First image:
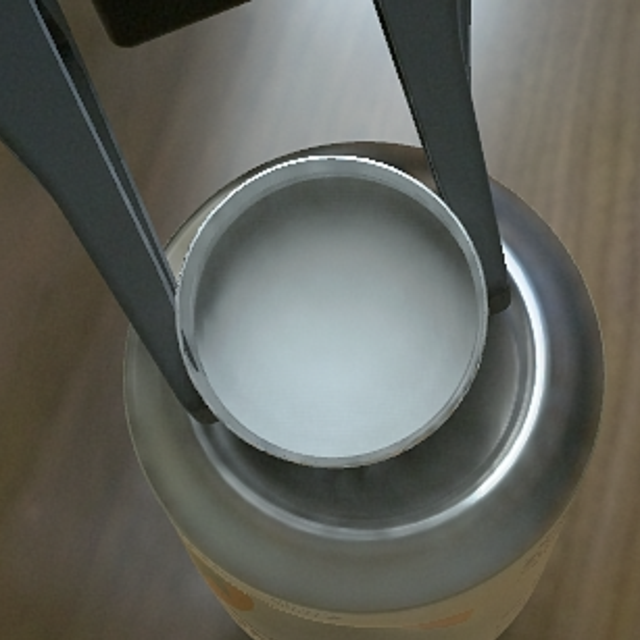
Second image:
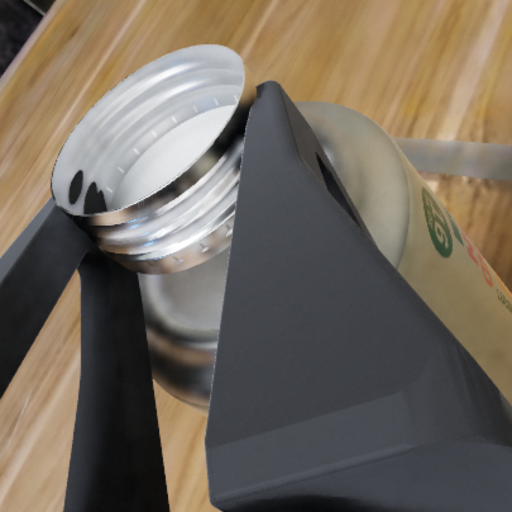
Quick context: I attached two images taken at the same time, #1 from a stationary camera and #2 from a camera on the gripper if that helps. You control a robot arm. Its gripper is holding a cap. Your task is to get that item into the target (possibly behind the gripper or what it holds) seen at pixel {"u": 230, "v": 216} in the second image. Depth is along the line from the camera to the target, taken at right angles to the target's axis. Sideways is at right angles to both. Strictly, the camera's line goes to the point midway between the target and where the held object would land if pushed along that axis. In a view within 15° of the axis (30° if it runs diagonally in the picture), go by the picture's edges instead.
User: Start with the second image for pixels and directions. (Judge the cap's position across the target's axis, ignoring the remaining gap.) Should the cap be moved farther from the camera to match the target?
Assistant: Yes

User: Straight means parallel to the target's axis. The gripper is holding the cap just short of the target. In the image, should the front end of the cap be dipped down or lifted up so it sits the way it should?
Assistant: up

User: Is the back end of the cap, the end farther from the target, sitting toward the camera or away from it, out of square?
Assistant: Away from it
